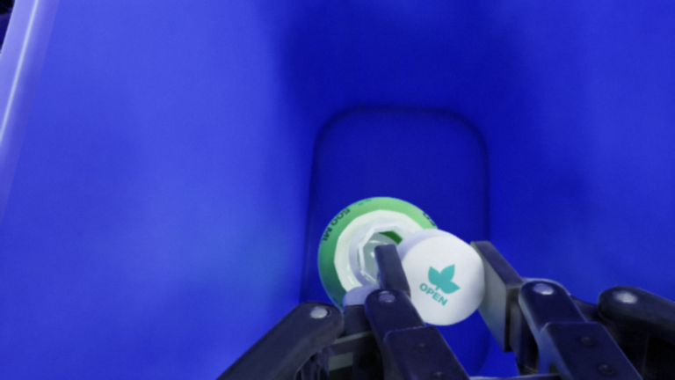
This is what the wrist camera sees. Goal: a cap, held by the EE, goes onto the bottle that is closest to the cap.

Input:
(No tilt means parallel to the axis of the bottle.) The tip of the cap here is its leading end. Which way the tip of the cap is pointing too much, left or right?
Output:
It points too much to the left.

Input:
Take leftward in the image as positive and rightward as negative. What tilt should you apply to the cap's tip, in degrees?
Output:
-2°

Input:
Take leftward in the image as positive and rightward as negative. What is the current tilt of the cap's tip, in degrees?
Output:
2°

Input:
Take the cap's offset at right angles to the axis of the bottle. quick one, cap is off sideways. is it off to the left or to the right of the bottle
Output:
to the right

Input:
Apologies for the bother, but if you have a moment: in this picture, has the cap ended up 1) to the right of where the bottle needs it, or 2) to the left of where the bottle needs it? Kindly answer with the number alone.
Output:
1

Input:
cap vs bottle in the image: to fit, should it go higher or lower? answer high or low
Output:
high

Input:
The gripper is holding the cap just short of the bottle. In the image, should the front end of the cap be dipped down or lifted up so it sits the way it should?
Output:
down

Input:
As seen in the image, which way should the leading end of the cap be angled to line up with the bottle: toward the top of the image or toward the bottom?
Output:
bottom

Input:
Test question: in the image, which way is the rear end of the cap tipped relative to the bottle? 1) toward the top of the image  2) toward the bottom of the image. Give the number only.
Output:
2
